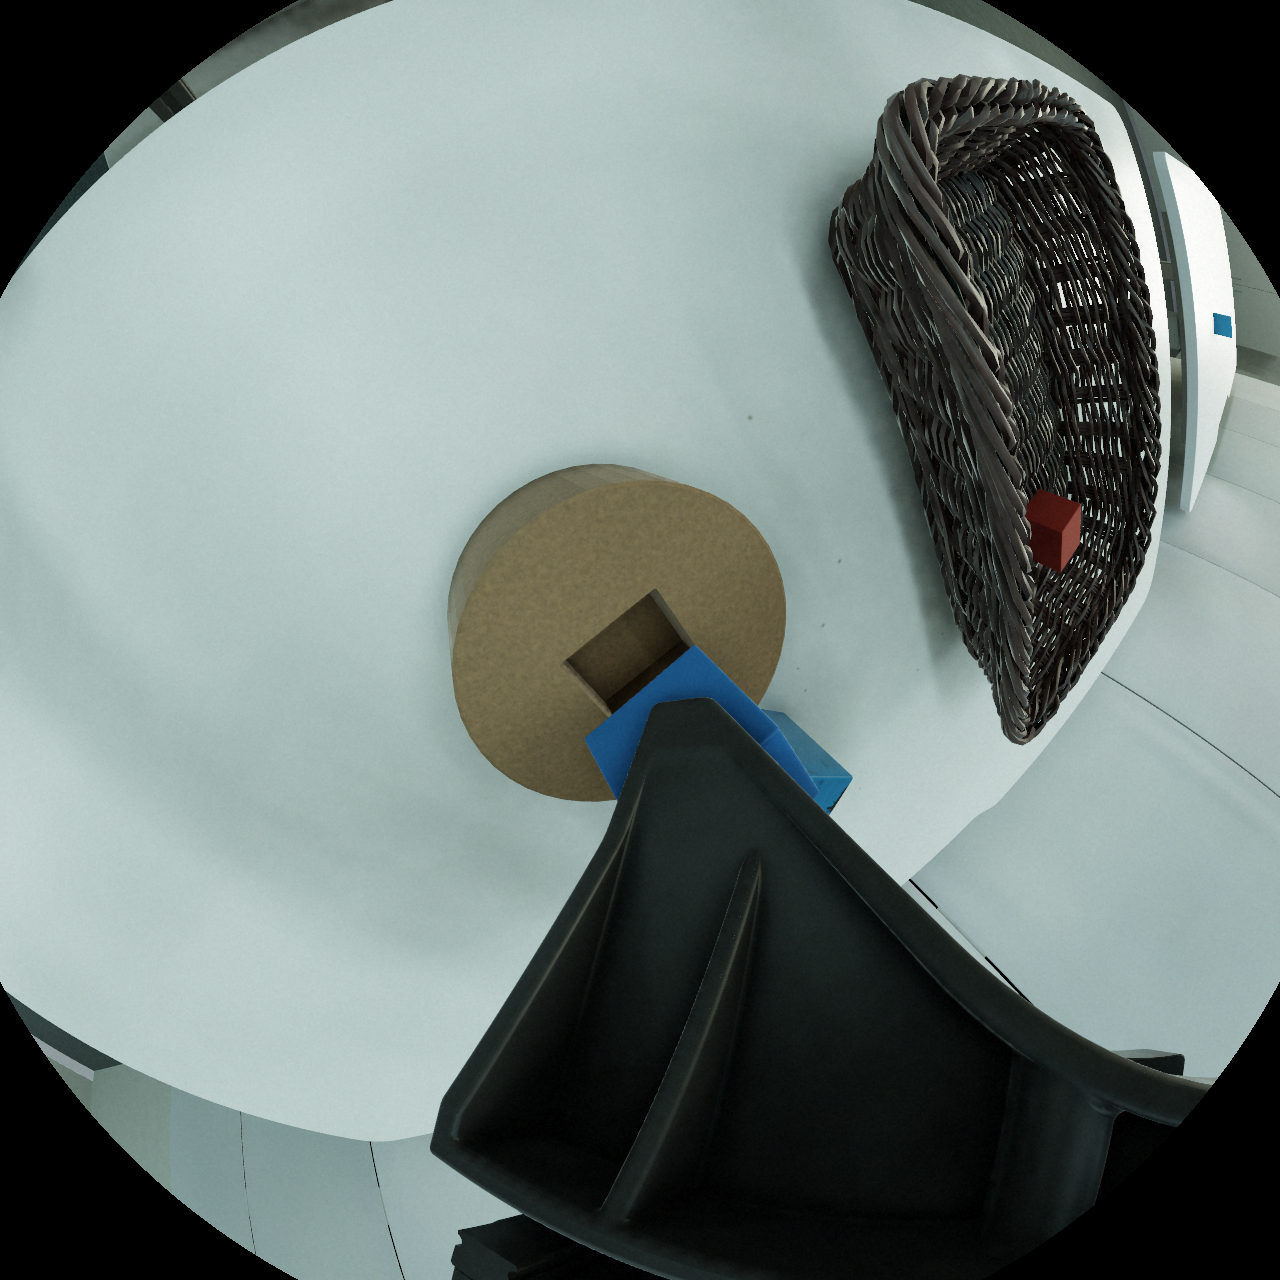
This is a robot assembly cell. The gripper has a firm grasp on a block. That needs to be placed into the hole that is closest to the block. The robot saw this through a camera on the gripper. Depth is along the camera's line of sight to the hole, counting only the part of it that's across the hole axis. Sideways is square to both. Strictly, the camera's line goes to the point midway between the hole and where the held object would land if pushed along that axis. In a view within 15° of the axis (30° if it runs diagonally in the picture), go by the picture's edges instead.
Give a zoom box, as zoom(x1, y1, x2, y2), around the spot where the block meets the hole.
zoom(450, 490, 800, 840)
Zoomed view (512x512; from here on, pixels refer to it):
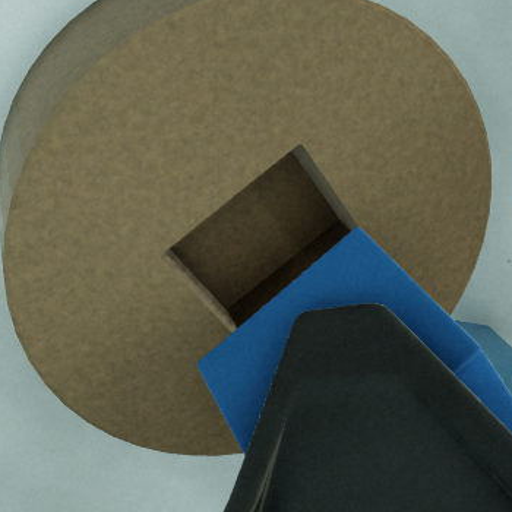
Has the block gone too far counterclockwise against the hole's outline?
Yes
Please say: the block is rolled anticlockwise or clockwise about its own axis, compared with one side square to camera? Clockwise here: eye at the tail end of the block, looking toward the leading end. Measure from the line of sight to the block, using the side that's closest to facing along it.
anticlockwise
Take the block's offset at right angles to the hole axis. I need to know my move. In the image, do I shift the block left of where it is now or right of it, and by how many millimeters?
Right of it, 2.6 mm
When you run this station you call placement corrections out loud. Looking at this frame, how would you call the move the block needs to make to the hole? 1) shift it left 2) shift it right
2
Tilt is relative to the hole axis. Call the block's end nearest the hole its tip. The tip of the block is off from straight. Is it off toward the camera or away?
toward
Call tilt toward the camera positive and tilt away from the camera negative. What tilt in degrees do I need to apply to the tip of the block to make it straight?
-5°
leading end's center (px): [324, 345]
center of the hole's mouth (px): [276, 256]
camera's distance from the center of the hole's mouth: 13.1 cm
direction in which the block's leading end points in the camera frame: [-0.41, -0.47, 0.78]
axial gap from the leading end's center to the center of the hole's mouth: 26.5 mm
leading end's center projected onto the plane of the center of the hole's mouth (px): [262, 262]
